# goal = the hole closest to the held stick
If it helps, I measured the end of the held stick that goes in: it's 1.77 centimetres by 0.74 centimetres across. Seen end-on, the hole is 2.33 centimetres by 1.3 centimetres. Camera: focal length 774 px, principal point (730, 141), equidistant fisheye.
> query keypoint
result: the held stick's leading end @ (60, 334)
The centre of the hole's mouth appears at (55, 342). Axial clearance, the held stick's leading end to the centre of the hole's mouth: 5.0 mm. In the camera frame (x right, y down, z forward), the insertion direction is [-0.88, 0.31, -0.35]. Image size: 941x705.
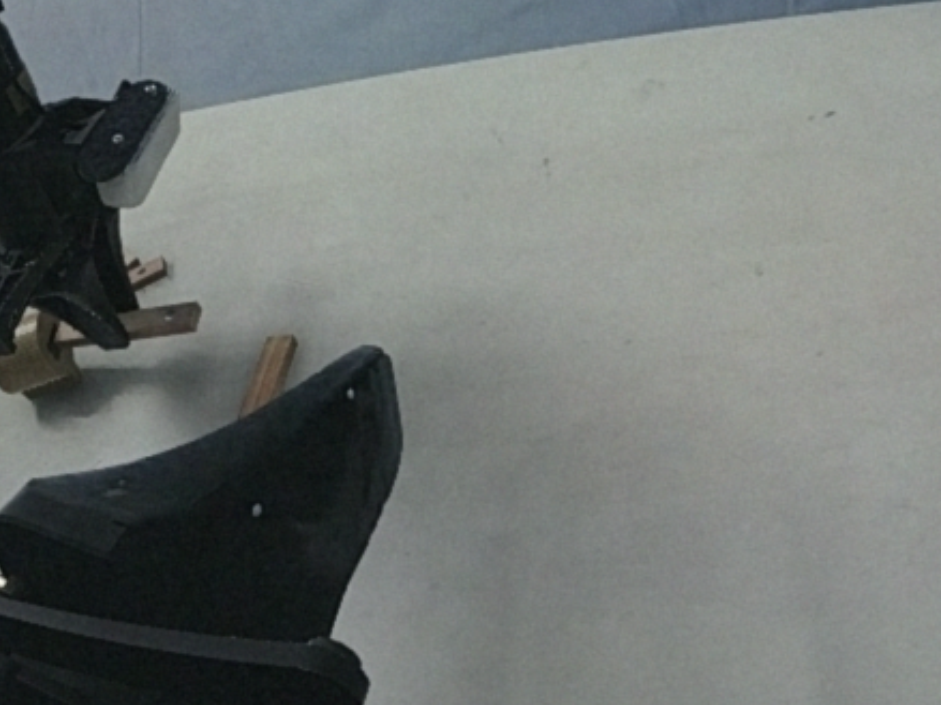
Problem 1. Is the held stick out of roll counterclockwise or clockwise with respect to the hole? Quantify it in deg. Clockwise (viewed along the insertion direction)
Can't tell exactly from this view: somewhere between 17 deg clockwise and 17 deg counterclockwise. I'd look again from closer, or from another side.

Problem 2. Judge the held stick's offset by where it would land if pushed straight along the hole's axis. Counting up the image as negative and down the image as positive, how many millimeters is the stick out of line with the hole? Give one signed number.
-3 mm

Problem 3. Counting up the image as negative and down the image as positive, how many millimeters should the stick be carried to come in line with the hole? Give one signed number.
+3 mm

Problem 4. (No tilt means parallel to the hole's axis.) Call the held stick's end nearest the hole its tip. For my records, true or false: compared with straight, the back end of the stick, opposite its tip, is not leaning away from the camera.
True

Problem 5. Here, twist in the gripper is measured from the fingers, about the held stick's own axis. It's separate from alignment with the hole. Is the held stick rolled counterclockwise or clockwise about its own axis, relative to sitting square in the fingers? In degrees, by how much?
Unclear from this view: somewhere between 20 deg clockwise and 14 deg counterclockwise. A closer look or another angle would help.

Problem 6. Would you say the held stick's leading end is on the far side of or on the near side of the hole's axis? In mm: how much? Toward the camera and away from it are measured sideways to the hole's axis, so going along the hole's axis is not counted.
Unclear from this view: probably between 7 mm to the near side and 5 mm to the far side. A closer look or another angle would help.

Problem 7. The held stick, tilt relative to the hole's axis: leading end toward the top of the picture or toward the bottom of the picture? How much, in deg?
Up, 8 deg

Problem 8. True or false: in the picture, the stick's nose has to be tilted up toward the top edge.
False
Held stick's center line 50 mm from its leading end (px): (118, 327)
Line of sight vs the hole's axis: 59 deg
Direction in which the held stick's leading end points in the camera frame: [-0.97, 0.18, -0.17]
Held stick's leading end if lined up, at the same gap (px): (61, 339)
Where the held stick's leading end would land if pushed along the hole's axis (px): (54, 336)
